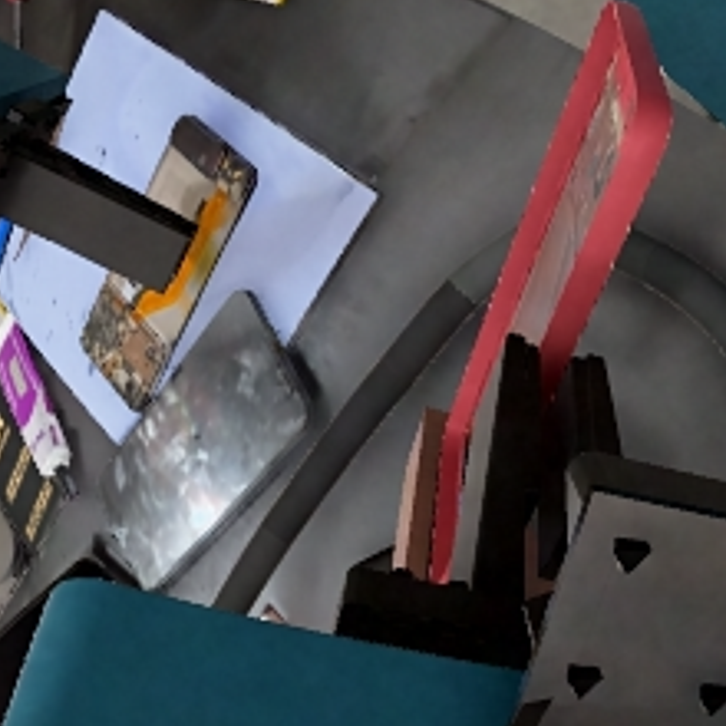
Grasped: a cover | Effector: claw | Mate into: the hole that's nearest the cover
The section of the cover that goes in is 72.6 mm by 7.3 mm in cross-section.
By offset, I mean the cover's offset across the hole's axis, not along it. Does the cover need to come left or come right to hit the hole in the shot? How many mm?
Right, 4 mm

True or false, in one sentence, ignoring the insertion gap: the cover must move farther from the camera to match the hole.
False, it must not move farther from the camera.

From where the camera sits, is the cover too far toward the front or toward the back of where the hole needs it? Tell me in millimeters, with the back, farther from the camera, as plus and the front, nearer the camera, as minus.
+4 mm

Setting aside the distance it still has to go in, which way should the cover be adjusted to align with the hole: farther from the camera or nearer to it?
Nearer
